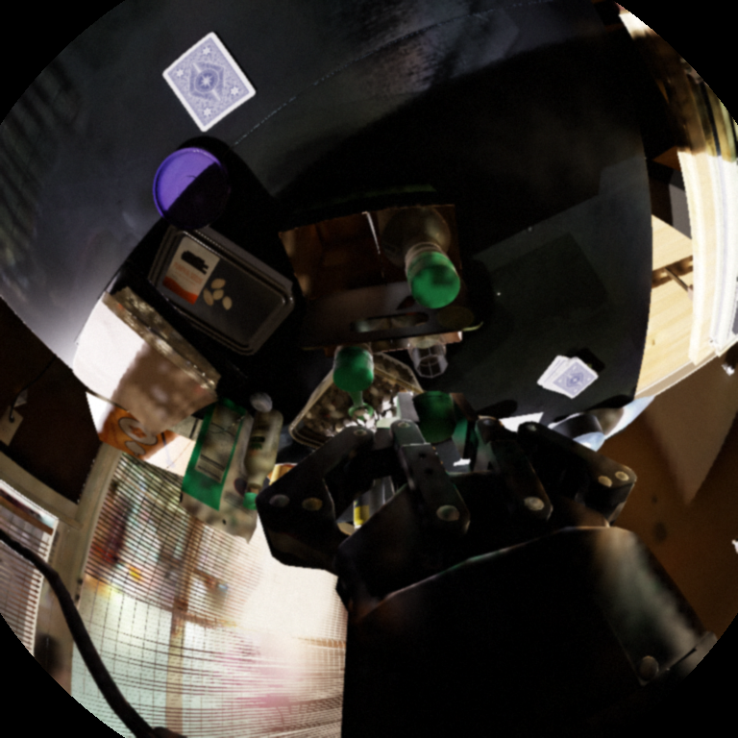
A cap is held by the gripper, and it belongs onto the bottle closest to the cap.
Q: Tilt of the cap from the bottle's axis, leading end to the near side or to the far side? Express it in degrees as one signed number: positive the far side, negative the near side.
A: 0

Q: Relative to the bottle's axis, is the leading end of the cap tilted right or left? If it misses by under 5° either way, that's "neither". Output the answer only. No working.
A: neither
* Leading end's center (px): (430, 405)
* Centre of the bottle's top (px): (431, 366)
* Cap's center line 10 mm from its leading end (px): (432, 419)
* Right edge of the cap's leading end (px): (452, 401)
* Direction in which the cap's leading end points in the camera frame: [0.01, -0.71, 0.70]
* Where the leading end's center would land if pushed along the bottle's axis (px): (423, 369)
